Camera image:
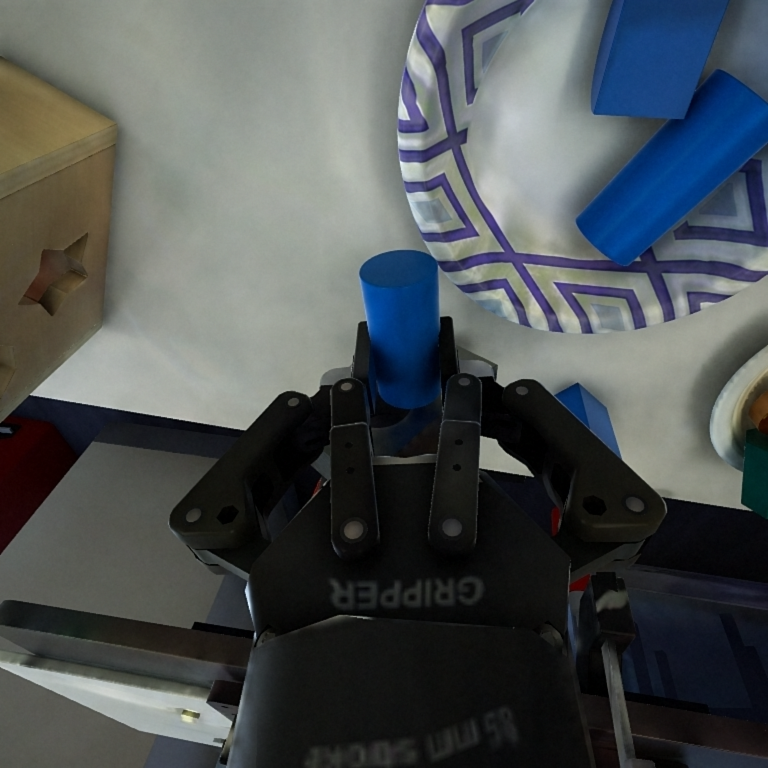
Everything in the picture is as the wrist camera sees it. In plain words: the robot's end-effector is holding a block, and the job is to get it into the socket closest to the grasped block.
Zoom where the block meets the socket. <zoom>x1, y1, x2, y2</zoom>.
<zoom>320, 250, 560, 490</zoom>
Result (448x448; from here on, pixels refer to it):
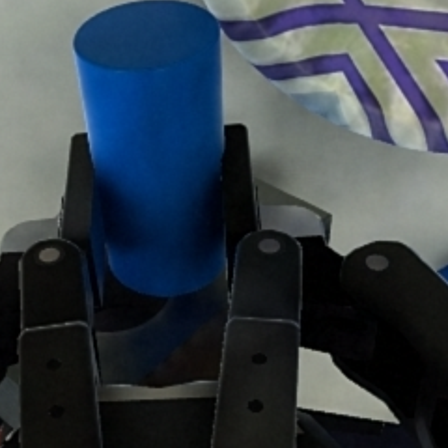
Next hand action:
Shift the block 1.49 cm left. Then slide it straight in.
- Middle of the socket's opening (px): (112, 287)
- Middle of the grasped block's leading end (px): (168, 254)
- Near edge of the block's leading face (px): (174, 296)
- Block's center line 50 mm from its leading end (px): (150, 76)
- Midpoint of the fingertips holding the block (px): (161, 161)
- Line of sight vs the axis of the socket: 44 deg
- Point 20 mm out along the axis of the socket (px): (103, 229)
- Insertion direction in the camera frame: [0.10, 0.72, 0.68]
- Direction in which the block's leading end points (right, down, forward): [0.11, 0.74, 0.67]
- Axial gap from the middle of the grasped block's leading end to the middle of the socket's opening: 0.96 cm
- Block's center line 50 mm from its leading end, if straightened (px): (154, 78)
